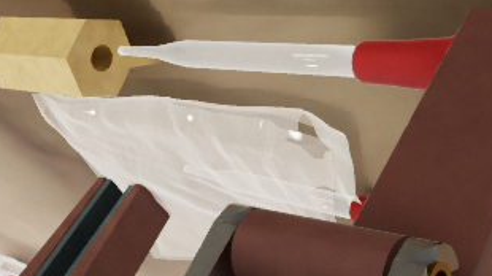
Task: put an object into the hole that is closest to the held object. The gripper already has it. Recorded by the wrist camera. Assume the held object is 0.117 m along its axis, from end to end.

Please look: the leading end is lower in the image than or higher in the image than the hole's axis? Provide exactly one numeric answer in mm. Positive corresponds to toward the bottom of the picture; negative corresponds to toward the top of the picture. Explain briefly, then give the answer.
Leading end at x=121, y=50, hole at x=101, y=58
Gap along the axis ≈ 6.1 mm
Pushed straight in, it lands at x=107, y=49
Its miss has a component of 9.1 px toward the top of the picture
Scale that way ≈ 3.56 px/mm
Offset = 9.1 / 3.56 = 2.6 mm
Answer: -2.6
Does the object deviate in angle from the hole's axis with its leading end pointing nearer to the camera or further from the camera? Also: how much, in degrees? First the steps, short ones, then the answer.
If it were straight, the object would be seen about 40° from end-on
It's seen about 41° from end-on
Its back end leans 41 - 40 = 1° further from the camera, so its leading end points nearer to the camera
Answer: Nearer, 1°
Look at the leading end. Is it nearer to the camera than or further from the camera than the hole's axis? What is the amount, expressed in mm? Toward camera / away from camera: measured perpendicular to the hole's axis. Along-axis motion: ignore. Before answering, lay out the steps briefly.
Leading end at x=121, y=50, hole at x=101, y=58
Gap along the axis ≈ 6.1 mm
Pushed straight in, it lands at x=107, y=49
Its miss has a component of 4.7 px further from the camera
Scale that way ≈ 2.8 px/mm
Offset = 4.7 / 2.8 = 1.7 mm
Answer: Further, 1.7 mm
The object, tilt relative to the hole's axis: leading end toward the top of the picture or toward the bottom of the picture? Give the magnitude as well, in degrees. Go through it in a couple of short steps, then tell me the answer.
Leading end at x=121, y=50
50 mm back along its center line: x=261, y=57
If it were straight, that would be at x=259, y=59
The difference has a component of 2.0 px toward the top of the picture
At about 4.18 px/mm, that's 2.0 / 4.18 = 0.5 mm
Its back end leans asin(0.5 / 50) = 1° that way, so its leading end points toward the bottom of the picture
Answer: Down, 1°
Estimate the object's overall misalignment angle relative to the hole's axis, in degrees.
1°
